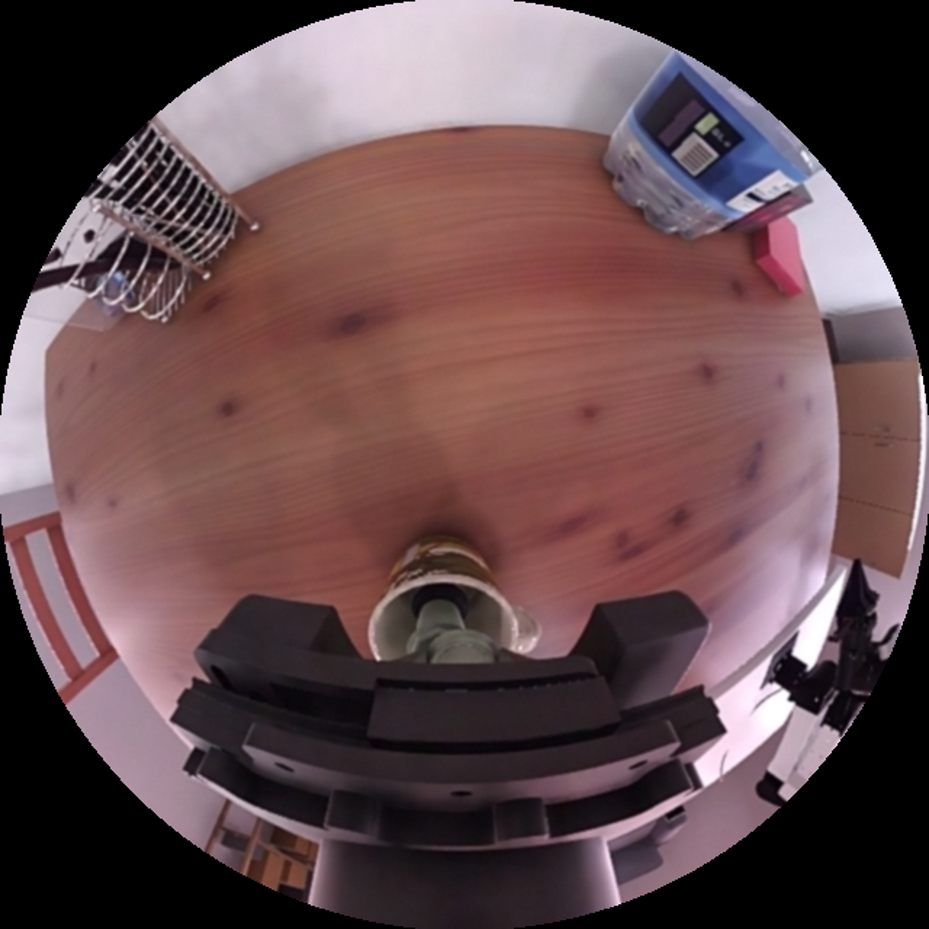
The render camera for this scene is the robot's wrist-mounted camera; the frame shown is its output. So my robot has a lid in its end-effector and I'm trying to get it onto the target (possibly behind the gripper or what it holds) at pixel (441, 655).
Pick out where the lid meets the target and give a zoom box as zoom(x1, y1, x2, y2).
zoom(360, 560, 540, 740)
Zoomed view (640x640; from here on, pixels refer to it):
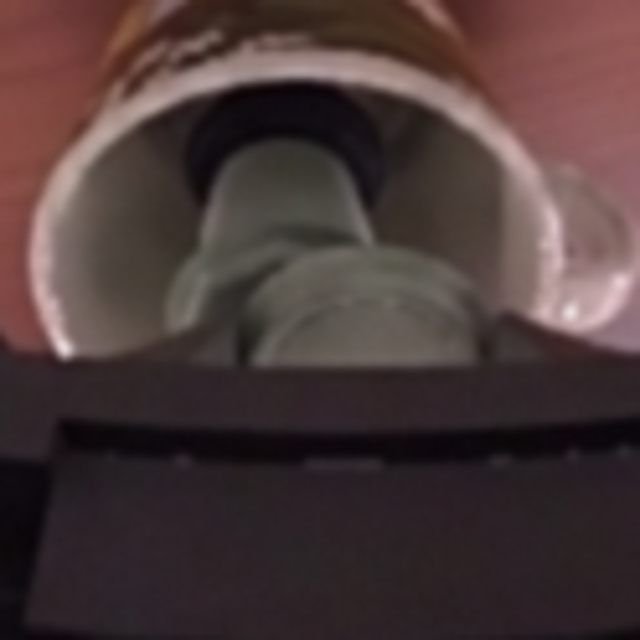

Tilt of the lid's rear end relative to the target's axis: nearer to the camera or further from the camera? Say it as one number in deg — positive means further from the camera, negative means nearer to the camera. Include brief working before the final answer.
If it were straight, the lid would be seen about 42° from end-on
It's seen about 32° from end-on
Its rear end leans 42 - 32 = 10° nearer to the camera, so its leading end points further from the camera
Final answer: -10

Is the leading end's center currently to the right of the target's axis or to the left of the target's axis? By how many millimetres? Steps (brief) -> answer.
Leading end at x=366, y=356, target at x=290, y=337
Gap along the axis ≈ 7.9 mm
Pushed straight on, it lands at x=361, y=321
Its miss has a component of 72.6 px to the right
Scale that way ≈ 7.08 px/mm
Offset = 72.6 / 7.08 = 10.3 mm
Final answer: right, 10.3 mm

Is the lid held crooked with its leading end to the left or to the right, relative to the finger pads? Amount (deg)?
Can't tell exactly from this view: somewhere between 43° left and 16° right. A closer look or another angle would help.

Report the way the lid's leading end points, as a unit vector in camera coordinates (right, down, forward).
[-0.02, 0.05, 1.00]

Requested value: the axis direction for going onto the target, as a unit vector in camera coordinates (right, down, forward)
[-0.09, -0.11, 0.99]

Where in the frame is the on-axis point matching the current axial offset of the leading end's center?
x=292, y=372
